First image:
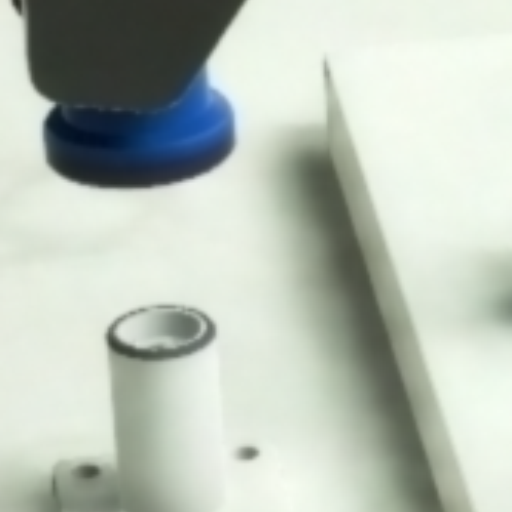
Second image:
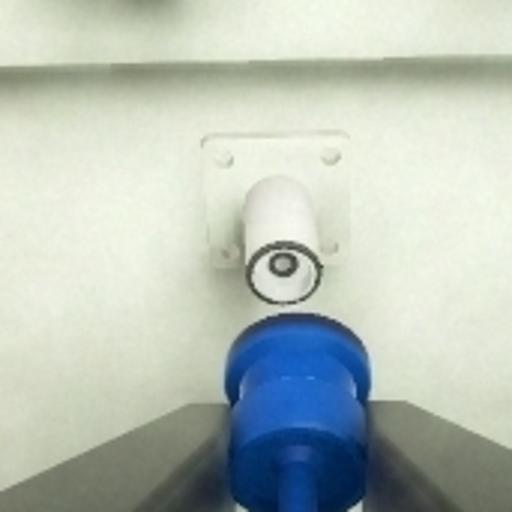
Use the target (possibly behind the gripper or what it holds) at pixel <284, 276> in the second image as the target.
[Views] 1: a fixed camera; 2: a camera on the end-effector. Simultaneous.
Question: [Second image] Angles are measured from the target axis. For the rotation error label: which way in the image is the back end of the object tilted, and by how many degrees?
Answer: Left, 3°
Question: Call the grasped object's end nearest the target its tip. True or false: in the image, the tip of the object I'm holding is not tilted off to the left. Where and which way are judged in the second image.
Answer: True
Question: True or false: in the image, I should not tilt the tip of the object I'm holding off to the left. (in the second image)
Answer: False
